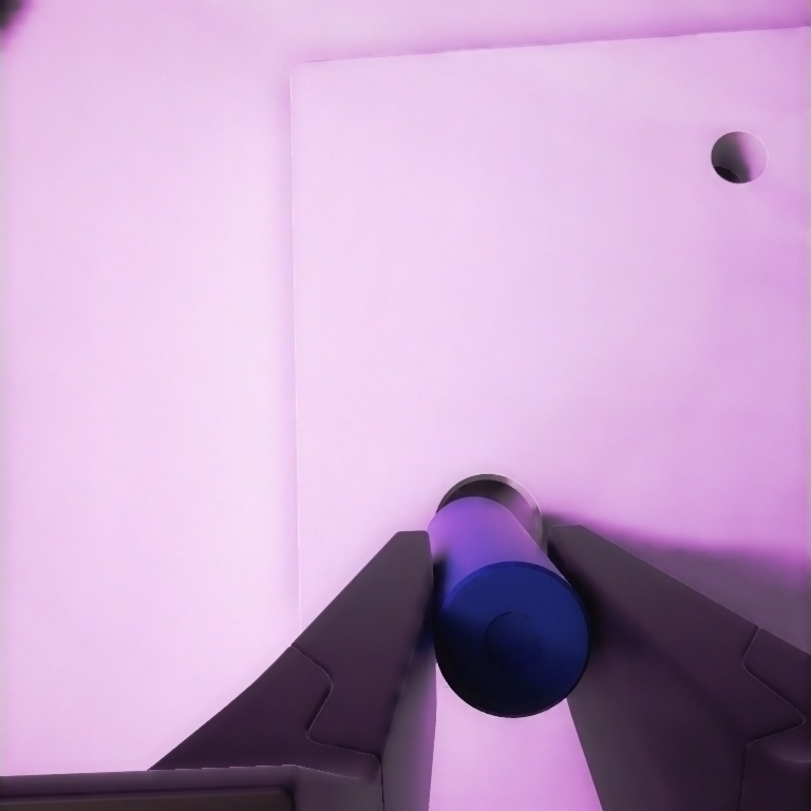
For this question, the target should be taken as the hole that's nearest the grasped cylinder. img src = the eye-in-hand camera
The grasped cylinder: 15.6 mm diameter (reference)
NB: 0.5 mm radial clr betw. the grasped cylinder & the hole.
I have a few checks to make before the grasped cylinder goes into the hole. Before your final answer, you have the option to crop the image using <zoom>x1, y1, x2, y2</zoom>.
<zoom>320, 420, 570, 670</zoom>
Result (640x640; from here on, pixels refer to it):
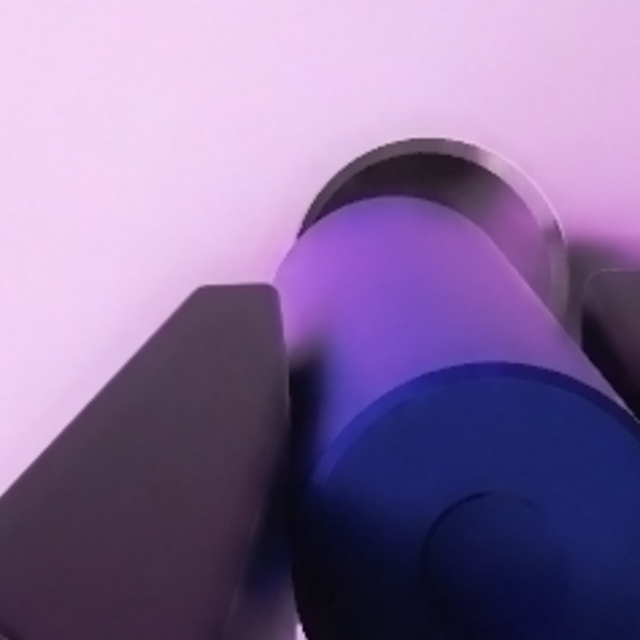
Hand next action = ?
Swing the grasped cylinder's tail end 4.1° left and 9.8° toward the top of the picture, pivoting on its leading end. Move the grasped cylinder 2 mm right and 3 mm toward the top of the picture. Then guide it straight in.
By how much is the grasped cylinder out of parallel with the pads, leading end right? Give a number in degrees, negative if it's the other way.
0.0
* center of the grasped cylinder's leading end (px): (393, 324)
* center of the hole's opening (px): (430, 276)
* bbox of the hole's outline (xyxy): [294, 140, 566, 414]
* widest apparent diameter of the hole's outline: 278 px
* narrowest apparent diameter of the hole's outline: 270 px
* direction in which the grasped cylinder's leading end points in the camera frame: [0.00, -0.03, 1.00]
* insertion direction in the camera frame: [0.07, 0.14, 0.99]
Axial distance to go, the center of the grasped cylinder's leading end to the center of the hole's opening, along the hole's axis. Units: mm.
Unclear from nearly end-on: roughly 0 to 12 mm. A look from the side would help.
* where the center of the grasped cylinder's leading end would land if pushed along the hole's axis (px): (393, 323)
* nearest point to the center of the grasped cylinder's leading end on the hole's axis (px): (431, 275)
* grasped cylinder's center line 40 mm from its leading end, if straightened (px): (399, 340)
